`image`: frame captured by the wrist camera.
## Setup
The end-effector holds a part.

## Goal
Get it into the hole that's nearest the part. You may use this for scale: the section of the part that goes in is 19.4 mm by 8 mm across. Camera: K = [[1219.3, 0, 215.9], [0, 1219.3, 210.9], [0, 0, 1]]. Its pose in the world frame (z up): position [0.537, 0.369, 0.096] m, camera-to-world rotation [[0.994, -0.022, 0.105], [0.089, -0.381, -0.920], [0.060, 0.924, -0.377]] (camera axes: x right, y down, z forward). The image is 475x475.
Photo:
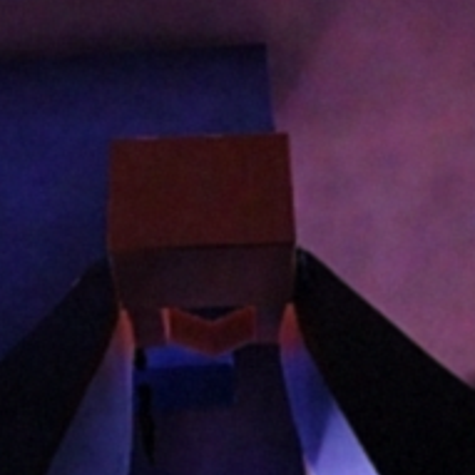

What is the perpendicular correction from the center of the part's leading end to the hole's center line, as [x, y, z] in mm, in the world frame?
[-8.8, -1.0, 0.1]
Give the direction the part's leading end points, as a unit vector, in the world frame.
[0.11, -0.98, 0.15]
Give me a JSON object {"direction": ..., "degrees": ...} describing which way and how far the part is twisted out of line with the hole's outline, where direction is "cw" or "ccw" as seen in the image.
{"direction": "cw", "degrees": 2}
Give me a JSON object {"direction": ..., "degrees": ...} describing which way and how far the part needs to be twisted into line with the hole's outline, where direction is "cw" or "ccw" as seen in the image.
{"direction": "ccw", "degrees": 2}
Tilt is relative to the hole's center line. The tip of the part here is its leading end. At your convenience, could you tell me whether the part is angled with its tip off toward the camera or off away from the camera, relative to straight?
Toward
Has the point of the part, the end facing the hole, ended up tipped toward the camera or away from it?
Toward the camera
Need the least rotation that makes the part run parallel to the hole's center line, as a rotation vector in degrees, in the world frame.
[9, 1, 0]
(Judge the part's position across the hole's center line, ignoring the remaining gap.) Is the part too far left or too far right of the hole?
right
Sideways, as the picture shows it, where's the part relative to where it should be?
Too far right
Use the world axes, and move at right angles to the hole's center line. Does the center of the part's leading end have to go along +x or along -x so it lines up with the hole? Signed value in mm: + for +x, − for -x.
-9
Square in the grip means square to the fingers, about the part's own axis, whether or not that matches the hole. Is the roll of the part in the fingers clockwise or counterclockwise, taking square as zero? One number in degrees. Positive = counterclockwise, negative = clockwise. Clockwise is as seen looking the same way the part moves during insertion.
-2
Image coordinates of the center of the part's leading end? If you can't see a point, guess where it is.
(213, 346)
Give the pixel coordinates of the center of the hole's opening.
(152, 371)
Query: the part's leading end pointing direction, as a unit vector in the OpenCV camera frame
[0.03, 0.51, 0.86]
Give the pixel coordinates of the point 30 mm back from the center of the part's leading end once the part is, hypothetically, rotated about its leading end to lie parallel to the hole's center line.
(205, 272)
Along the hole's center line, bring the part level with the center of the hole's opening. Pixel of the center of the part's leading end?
(215, 366)
